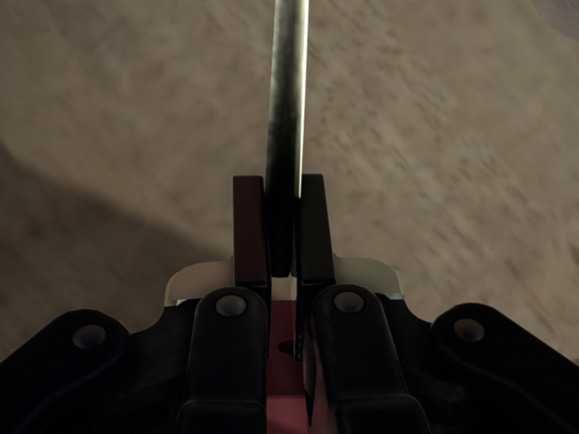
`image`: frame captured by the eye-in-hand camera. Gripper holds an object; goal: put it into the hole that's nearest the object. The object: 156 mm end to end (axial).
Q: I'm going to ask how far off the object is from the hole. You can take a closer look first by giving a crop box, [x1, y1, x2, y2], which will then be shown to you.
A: [100, 110, 390, 400]
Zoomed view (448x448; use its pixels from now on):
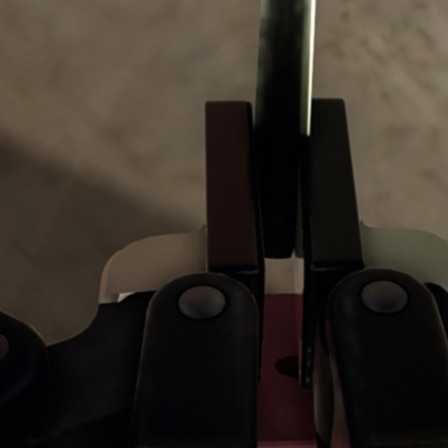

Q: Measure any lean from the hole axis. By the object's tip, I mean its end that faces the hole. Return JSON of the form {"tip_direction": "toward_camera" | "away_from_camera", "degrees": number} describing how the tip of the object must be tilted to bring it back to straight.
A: {"tip_direction": "toward_camera", "degrees": 6}

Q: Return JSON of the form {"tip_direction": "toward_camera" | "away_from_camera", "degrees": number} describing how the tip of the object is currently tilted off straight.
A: {"tip_direction": "away_from_camera", "degrees": 6}

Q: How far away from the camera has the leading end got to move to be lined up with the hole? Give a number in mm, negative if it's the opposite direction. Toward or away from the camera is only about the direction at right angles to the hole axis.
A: -2

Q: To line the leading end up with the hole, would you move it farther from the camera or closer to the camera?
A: Closer

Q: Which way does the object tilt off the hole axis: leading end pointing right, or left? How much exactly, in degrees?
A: 0°

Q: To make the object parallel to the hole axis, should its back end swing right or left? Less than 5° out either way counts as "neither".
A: neither

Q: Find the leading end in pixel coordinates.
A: (275, 256)

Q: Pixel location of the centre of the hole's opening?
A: (313, 368)

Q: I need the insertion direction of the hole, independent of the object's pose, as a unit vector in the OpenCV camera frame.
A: [-0.05, 0.88, 0.48]

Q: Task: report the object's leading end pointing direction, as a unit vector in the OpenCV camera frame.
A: [-0.05, 0.82, 0.57]

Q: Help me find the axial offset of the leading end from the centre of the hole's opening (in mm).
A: 18

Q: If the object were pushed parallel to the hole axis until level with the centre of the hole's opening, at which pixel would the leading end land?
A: (271, 355)
